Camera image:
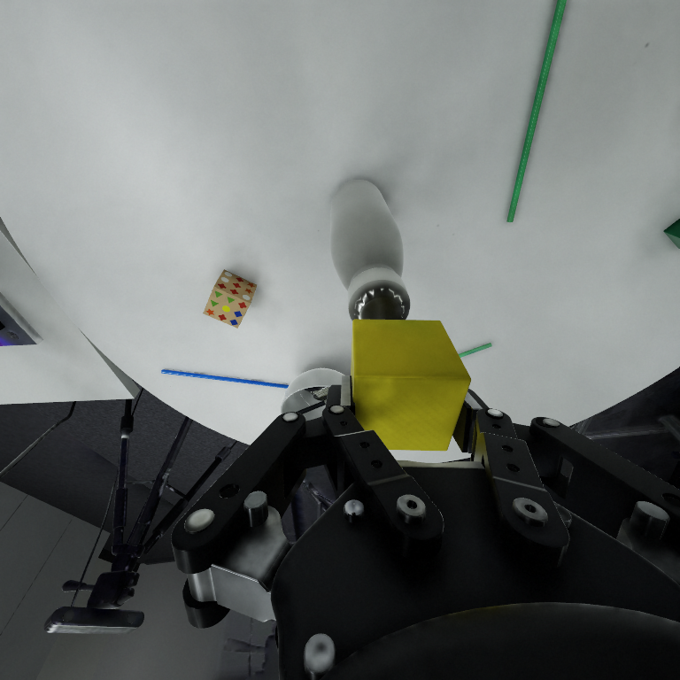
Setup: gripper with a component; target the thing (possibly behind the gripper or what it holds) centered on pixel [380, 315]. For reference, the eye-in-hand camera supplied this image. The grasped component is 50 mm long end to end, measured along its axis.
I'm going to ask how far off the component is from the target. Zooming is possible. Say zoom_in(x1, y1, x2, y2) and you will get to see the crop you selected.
zoom_in(240, 250, 450, 460)
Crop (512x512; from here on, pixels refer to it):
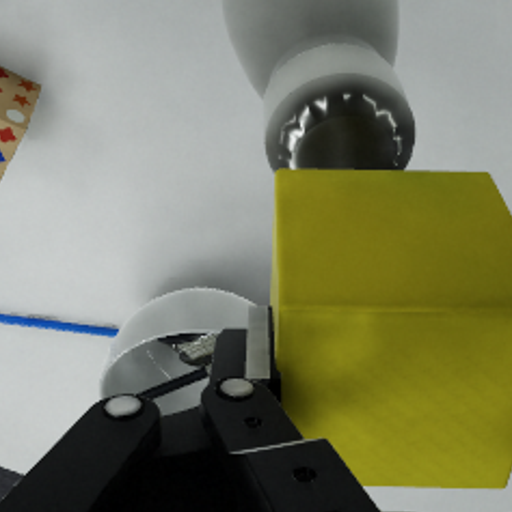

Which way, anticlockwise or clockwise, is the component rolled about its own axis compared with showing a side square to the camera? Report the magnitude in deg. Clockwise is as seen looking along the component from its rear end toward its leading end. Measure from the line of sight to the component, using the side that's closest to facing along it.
Clockwise, 15.4 degrees

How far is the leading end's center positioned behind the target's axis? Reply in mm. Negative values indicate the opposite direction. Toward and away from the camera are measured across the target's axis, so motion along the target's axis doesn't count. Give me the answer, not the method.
7

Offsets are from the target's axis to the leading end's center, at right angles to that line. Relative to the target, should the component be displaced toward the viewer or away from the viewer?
Toward the viewer

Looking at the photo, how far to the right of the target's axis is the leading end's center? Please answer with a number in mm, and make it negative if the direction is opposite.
2

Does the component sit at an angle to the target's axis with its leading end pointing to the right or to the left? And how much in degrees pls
Right, 0.6 degrees

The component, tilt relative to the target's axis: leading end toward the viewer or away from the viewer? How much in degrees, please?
Away, 6.6 degrees

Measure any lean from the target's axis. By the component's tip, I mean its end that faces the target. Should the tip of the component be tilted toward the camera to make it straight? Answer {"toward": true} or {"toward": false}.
{"toward": true}
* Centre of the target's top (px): (343, 159)
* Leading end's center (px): (371, 253)
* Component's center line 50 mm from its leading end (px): (404, 408)
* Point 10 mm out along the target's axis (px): (348, 181)
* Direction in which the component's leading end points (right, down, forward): [0.02, -0.55, 0.83]
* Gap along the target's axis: 31 mm
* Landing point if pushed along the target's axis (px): (354, 179)
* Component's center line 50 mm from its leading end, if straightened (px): (411, 426)
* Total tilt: 6.6 degrees
